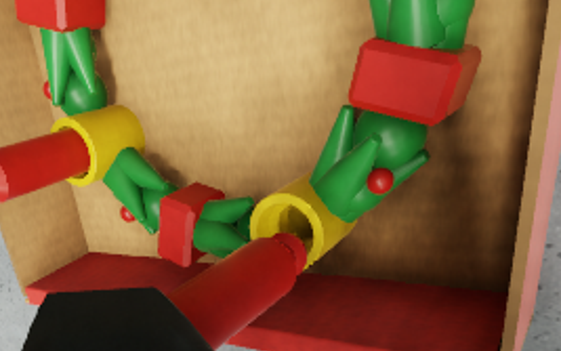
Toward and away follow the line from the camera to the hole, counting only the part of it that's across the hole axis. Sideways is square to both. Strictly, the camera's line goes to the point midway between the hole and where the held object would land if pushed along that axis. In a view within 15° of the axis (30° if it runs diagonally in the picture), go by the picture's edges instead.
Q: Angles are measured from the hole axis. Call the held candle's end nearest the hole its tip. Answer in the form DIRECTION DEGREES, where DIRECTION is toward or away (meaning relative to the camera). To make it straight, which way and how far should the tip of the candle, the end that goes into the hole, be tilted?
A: away 3
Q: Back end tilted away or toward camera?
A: away
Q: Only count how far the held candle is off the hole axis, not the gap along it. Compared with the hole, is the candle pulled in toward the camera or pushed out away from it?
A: Pulled in
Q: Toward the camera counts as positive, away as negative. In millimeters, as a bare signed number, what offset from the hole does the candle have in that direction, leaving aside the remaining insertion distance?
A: 8
